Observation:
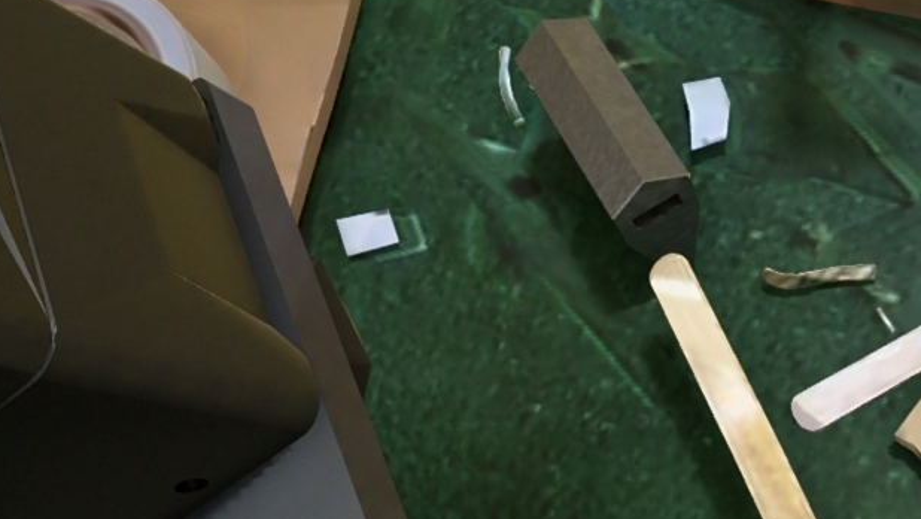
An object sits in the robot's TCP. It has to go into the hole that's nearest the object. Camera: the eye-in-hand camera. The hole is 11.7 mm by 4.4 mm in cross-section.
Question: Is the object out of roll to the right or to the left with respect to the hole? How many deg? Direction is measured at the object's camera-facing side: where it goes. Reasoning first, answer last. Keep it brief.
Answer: Across its leading end, its midline runs from (650, 270) to (676, 249)
Matched to the hole, that would run from (647, 268) to (679, 252)
So it's rolled about 23° to the left
Final answer: 23° left

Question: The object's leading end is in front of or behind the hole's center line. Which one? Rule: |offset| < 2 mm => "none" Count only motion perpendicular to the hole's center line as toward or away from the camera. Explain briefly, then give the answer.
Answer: Leading end at (663, 260), hole at (658, 211)
Gap along the axis ≈ 10.4 mm
Pushed straight in, it lands at (640, 224)
Its miss has a component of 1.6 px away from the viewer
Scale that way ≈ 2.86 px/mm
Offset = 1.6 / 2.86 = 0.6 mm
Final answer: none

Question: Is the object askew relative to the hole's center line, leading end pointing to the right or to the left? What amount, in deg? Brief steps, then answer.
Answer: Leading end at (663, 260)
50 mm back along its center line: (757, 460)
If it were straight, that would be at (780, 448)
The difference has a component of 25.4 px to the left
At about 5.08 px/mm, that's 25.4 / 5.08 = 5.0 mm
Its back end leans asin(5.0 / 50) = 6° that way, so its leading end points to the right
Final answer: 6° right
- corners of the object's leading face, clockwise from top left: (647, 269), (673, 248), (679, 251), (653, 272)
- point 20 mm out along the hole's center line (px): (702, 281)
